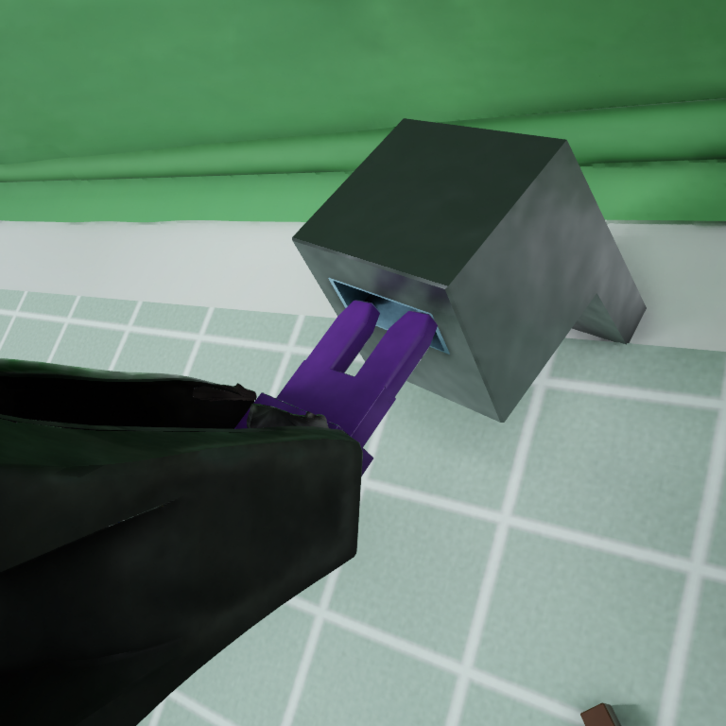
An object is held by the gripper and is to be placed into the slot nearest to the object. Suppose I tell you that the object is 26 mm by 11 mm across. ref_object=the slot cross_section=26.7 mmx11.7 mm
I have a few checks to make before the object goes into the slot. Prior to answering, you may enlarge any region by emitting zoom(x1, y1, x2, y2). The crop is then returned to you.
zoom(220, 180, 520, 480)
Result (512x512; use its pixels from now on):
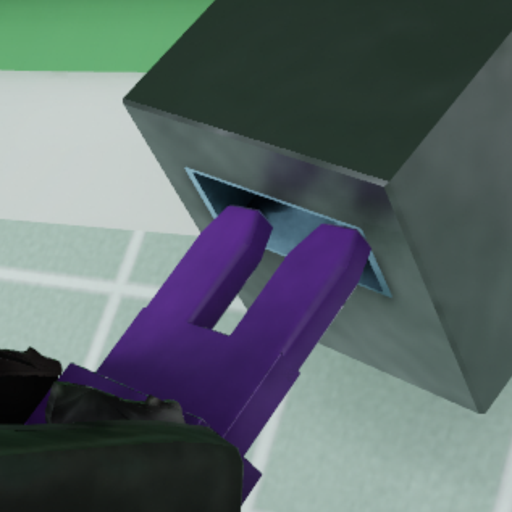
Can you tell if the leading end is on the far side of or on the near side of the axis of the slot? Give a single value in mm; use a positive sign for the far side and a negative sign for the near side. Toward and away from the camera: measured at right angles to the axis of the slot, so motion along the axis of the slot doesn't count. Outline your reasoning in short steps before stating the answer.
Leading end at [298, 223], slot at [285, 230]
Gap along the axis ≈ 2.2 mm
Pushed straight in, it lands at [310, 209]
Its miss has a component of 32.3 px to the near side
Scale that way ≈ 3.34 px/mm
Offset = 32.3 / 3.34 = 9.7 mm
Final answer: -9.7
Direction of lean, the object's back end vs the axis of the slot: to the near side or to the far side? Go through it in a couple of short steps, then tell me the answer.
If it were straight, the object would be seen about 67° from end-on
It's seen about 71° from end-on
Its back end leans 71 - 67 = 4° to the far side, so its leading end points to the near side
Final answer: far side
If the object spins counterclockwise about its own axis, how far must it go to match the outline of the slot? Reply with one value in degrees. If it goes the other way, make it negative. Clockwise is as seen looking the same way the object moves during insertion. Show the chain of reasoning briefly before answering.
Across its leading end, its midline runs from [289, 212] to [308, 234]
Matched to the slot, that would run from [292, 212] to [305, 233]
So it's rolled about 12° counterclockwise
Final answer: -12
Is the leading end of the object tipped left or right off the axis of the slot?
left
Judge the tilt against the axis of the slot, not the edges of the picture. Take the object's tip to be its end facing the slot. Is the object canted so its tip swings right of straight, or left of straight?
Left
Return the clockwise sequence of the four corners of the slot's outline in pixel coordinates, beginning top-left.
[191, 171], [354, 228], [384, 292], [226, 231]
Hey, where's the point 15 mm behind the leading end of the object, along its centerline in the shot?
[224, 327]
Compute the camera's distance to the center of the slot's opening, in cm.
14.9 cm
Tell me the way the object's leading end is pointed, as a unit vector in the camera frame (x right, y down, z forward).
[0.56, -0.79, 0.25]
